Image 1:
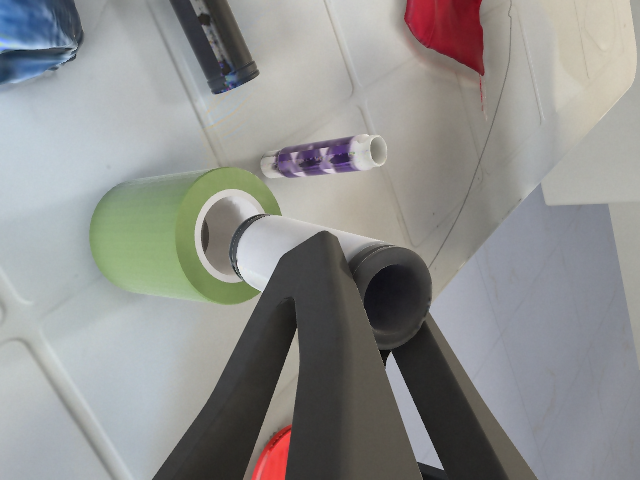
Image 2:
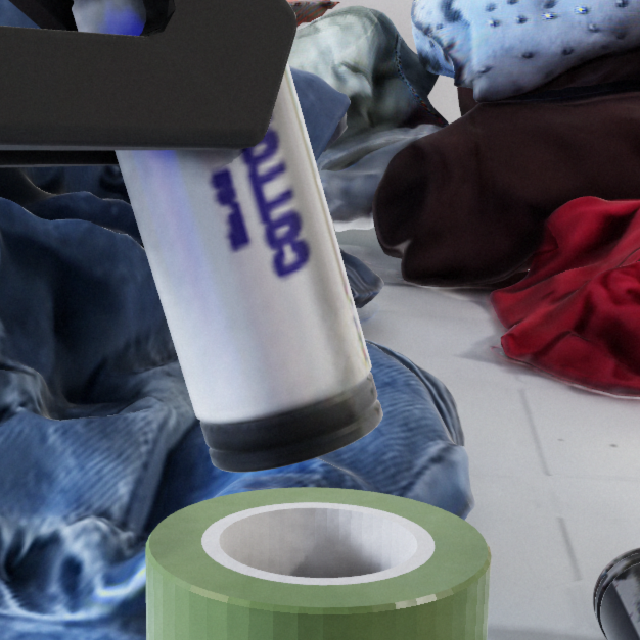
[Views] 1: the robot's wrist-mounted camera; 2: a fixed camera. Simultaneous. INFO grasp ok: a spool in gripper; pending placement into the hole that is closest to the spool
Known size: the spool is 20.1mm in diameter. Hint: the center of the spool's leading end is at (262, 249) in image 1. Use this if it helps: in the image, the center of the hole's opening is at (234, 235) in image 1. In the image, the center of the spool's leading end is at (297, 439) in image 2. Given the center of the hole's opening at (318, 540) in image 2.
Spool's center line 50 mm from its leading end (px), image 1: (371, 291)
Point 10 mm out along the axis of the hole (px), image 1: (256, 235)
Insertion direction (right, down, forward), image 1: [-0.72, 0.00, 0.70]
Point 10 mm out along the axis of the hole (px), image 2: (319, 457)
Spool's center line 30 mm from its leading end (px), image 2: (221, 177)
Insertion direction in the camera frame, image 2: [-0.01, 0.97, 0.24]
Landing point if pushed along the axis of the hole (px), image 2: (295, 548)
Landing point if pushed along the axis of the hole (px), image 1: (232, 249)
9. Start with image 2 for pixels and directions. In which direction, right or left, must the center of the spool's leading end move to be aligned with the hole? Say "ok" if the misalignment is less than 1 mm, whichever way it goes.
Right
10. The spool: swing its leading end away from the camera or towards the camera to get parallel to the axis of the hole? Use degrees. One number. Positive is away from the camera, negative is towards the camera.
1.0
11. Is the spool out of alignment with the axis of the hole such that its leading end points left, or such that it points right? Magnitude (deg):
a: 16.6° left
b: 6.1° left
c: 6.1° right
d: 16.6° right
d
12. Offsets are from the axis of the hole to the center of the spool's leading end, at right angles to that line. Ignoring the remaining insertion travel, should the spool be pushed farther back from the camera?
Yes.
